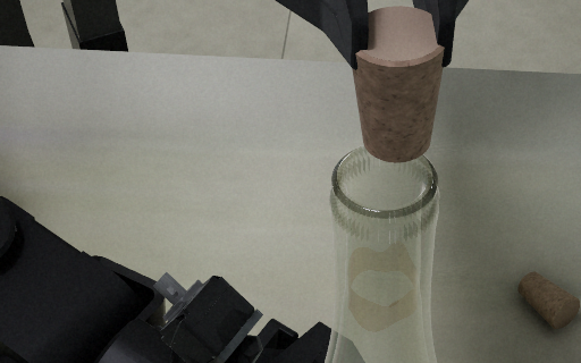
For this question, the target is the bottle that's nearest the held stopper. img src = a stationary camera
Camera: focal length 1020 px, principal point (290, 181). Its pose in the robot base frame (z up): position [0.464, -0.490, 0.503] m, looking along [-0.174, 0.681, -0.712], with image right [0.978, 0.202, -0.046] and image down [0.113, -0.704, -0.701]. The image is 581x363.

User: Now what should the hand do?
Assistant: Shift the held stopper 0.28 cm left and 0.14 cm to the far side. Then slide it straight in.

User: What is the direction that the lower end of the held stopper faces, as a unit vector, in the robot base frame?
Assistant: [0.02, -0.02, -1.00]

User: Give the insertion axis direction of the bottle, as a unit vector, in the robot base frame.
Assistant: [0.00, 0.00, -1.00]

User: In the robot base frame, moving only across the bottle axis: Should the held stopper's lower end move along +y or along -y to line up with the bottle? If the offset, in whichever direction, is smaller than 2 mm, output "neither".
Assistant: neither

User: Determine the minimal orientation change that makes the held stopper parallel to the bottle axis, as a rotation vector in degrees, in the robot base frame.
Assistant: [1, 1, 0]

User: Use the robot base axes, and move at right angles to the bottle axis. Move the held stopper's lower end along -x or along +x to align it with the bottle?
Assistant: -x
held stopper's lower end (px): (396, 142)
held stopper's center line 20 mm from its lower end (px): (397, 79)
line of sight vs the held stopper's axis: 48 degrees
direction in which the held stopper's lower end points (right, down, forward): [0.07, 0.72, 0.69]
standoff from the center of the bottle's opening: 1.36 cm
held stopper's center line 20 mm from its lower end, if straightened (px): (399, 80)
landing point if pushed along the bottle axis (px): (395, 180)
